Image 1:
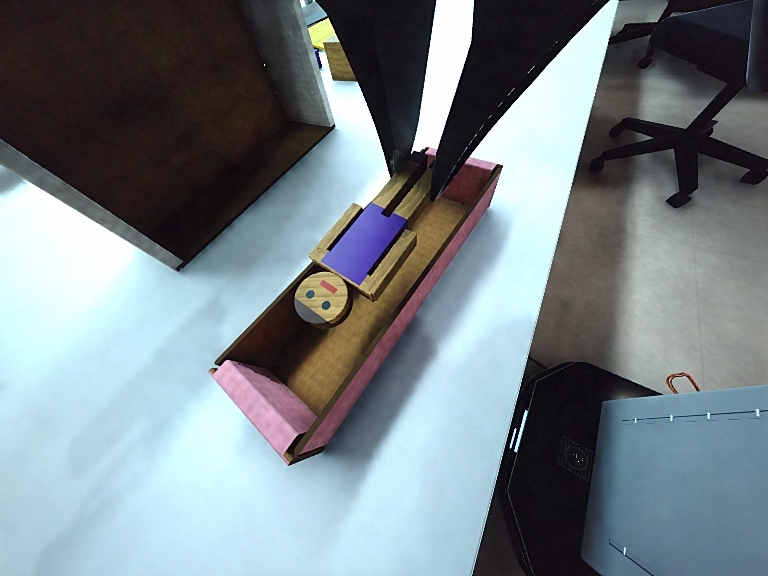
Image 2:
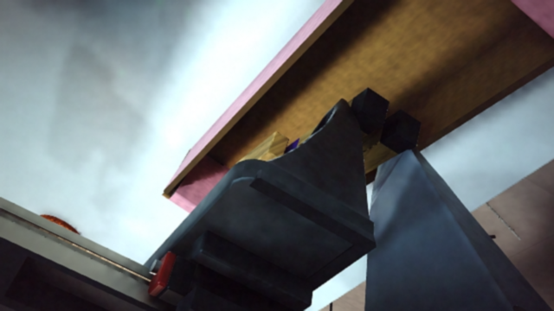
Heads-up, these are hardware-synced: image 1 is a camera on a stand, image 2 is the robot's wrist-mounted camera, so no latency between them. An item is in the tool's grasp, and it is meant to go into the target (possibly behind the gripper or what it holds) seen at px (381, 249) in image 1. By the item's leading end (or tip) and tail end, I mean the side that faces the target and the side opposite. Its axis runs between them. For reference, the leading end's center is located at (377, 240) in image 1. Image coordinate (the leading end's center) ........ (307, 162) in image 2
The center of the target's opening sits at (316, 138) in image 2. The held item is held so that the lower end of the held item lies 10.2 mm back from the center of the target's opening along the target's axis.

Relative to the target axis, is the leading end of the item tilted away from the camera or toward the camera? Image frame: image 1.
away
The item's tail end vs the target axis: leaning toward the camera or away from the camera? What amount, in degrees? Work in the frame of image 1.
toward, 9°
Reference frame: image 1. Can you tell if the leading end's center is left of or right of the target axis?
left
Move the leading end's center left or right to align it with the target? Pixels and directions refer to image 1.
right
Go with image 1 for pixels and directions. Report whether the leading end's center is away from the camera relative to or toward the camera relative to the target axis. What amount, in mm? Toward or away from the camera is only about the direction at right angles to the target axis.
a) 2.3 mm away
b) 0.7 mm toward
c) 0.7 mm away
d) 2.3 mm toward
d
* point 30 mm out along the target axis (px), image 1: (370, 201)
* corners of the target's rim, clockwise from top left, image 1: (421, 152), (496, 171), (302, 439), (224, 356)
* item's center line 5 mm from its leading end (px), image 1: (375, 233)
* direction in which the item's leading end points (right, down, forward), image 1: [0.11, 0.36, 0.93]
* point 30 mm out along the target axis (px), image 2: (291, 200)
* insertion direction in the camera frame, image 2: [0.32, -0.70, 0.64]
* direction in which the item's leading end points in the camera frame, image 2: [0.29, -0.80, 0.53]
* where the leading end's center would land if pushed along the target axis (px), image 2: (315, 143)
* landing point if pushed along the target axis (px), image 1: (380, 253)
